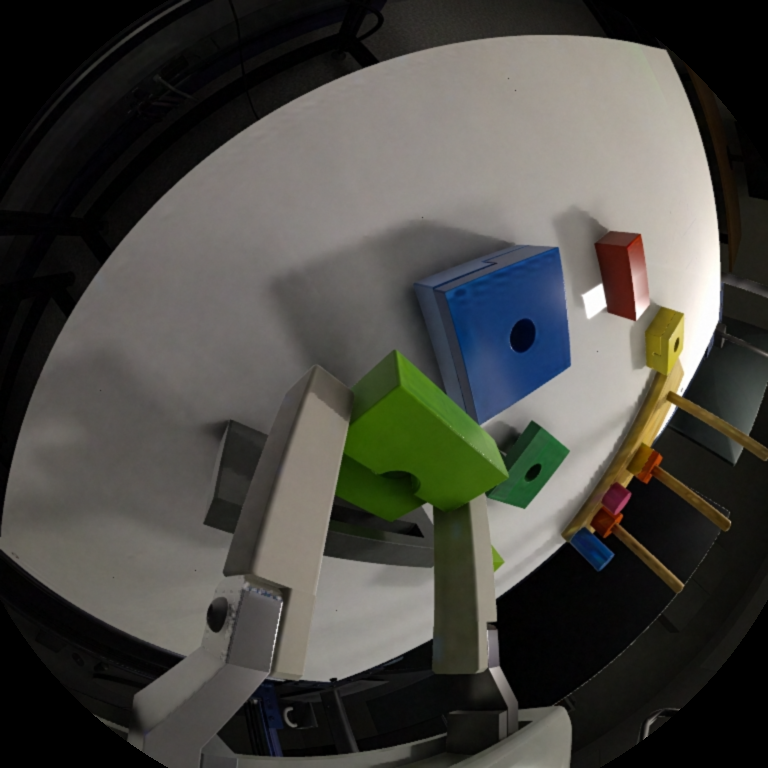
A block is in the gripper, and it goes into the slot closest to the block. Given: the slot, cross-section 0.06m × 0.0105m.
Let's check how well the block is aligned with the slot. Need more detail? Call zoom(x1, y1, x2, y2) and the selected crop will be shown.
zoom(150, 270, 570, 690)
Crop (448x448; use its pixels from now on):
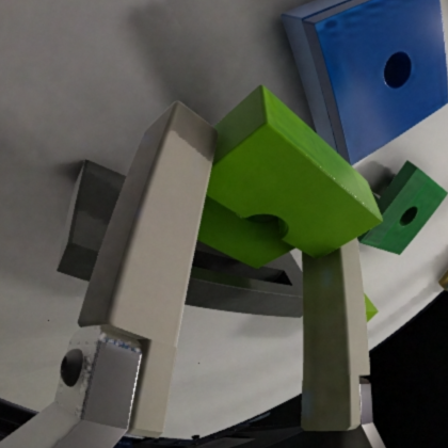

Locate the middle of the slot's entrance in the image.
(238, 268)

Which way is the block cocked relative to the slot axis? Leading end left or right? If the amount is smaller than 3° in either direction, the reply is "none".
Left

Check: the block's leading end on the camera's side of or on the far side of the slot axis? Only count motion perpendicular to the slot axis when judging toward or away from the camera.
Camera's side

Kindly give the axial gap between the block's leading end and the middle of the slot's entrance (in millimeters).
8

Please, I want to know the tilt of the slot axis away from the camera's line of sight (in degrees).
58

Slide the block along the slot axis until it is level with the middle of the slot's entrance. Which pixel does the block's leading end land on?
(195, 247)

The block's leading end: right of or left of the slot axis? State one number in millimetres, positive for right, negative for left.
-20

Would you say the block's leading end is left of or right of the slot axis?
Left

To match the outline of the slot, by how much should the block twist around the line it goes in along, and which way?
Anticlockwise, 6°.

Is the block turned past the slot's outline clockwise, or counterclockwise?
clockwise

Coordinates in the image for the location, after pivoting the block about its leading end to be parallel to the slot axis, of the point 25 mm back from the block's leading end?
(237, 186)

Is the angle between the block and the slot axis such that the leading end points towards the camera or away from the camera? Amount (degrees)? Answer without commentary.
11° away

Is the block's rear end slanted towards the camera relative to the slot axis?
Yes
